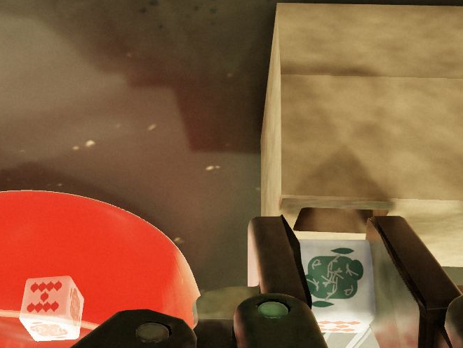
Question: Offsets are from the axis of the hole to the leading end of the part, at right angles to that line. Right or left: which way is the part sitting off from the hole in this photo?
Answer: left
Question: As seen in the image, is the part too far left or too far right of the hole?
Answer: Too far left
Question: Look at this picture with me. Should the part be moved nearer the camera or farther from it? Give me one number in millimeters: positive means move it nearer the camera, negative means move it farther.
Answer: -2.6 mm
